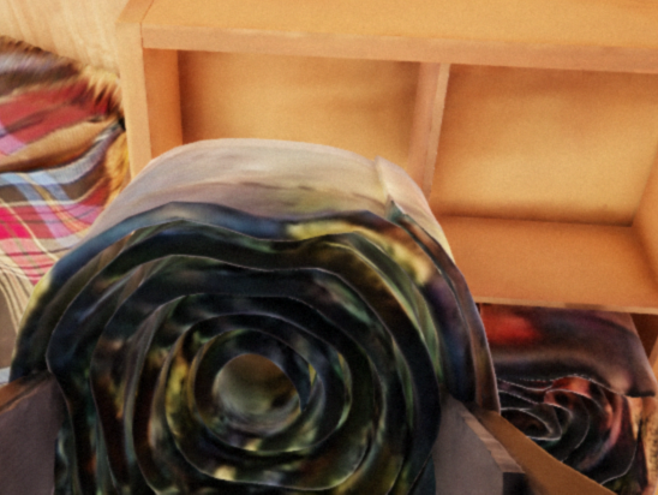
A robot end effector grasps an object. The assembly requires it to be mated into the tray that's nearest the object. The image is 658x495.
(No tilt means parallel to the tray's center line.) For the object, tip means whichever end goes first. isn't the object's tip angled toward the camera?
no

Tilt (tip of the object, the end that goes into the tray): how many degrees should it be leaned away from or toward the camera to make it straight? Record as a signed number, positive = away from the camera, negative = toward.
-19°

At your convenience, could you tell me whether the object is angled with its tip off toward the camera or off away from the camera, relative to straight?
Away
